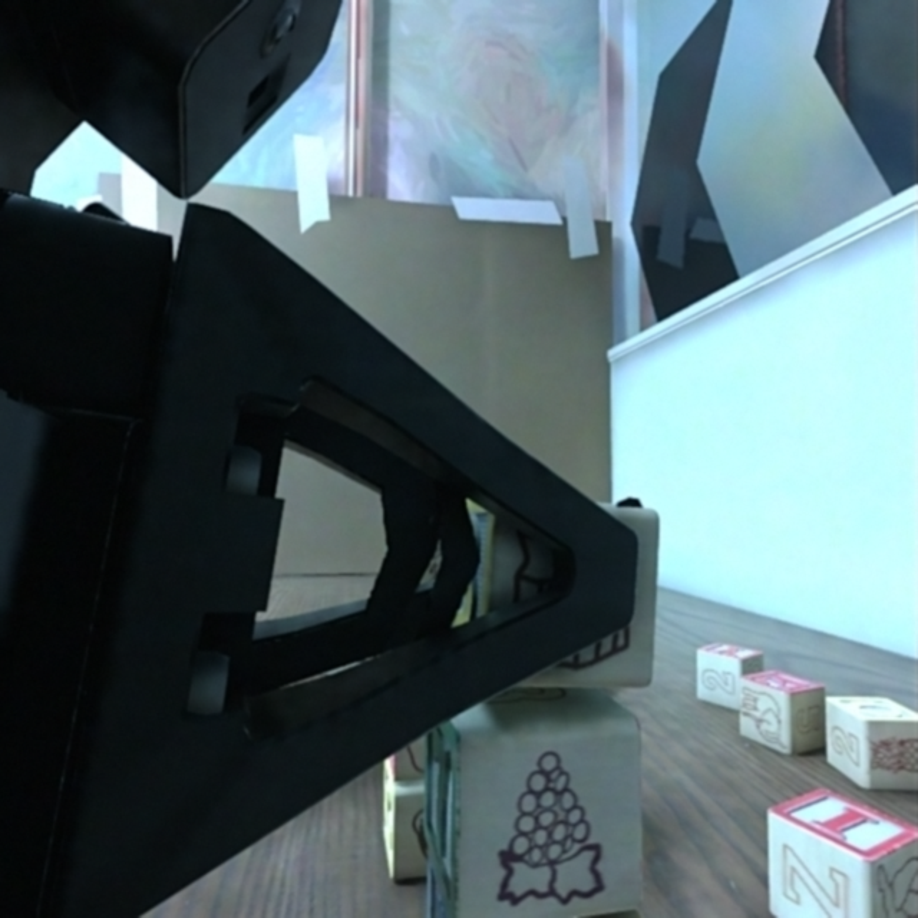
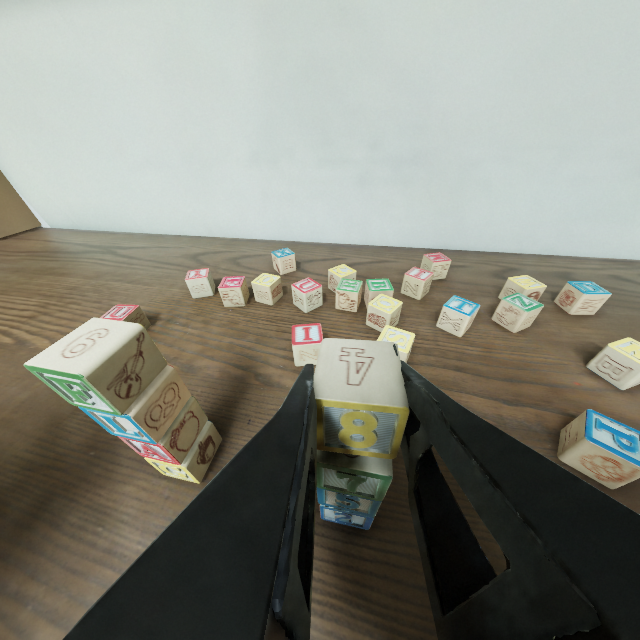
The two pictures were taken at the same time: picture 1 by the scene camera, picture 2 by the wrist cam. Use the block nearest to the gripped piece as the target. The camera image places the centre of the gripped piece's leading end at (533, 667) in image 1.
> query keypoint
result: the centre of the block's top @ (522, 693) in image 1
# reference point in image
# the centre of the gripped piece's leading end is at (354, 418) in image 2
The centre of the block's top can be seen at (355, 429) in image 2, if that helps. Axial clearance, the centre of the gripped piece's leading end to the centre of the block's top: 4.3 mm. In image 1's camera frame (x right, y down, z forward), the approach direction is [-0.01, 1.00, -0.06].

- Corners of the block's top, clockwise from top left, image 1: (425, 674), (570, 666), (641, 716), (455, 730)
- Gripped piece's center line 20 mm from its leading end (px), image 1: (541, 555)
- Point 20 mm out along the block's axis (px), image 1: (522, 580)
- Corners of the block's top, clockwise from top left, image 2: (327, 392), (390, 402), (392, 477), (313, 461)
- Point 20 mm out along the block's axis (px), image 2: (358, 402)
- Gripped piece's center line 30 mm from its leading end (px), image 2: (358, 366)
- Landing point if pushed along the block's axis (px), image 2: (354, 423)
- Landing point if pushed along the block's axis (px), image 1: (533, 691)
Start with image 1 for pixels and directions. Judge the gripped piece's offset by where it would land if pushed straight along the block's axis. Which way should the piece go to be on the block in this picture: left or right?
left
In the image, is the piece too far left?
No
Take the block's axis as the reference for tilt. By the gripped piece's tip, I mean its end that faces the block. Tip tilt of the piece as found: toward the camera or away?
As found, the tip is tilted 3.1° toward the camera.
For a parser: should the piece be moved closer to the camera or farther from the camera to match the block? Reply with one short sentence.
It should be moved closer to the camera.
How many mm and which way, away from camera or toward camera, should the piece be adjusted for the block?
1.4 mm toward the camera.
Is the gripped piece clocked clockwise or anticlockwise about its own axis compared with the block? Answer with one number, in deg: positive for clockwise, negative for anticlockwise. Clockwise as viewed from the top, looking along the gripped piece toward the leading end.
-2.9
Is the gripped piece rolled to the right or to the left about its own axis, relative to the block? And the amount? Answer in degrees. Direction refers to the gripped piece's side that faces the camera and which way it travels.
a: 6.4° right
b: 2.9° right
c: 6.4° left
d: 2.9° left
b
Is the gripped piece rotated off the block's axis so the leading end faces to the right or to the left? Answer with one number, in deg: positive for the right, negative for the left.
-4.0
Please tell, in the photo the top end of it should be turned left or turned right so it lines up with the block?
left
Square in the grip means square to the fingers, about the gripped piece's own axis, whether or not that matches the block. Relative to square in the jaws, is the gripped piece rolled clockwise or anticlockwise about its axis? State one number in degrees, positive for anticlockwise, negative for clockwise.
-8.1
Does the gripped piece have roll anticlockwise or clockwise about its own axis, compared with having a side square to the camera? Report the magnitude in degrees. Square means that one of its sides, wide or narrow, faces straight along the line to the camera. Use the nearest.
Anticlockwise, 23.2°
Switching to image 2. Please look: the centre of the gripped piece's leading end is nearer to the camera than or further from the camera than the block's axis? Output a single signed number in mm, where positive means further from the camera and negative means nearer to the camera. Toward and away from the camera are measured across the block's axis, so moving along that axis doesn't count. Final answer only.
2.3
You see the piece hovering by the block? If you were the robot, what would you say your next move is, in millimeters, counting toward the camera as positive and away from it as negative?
+2.3 mm
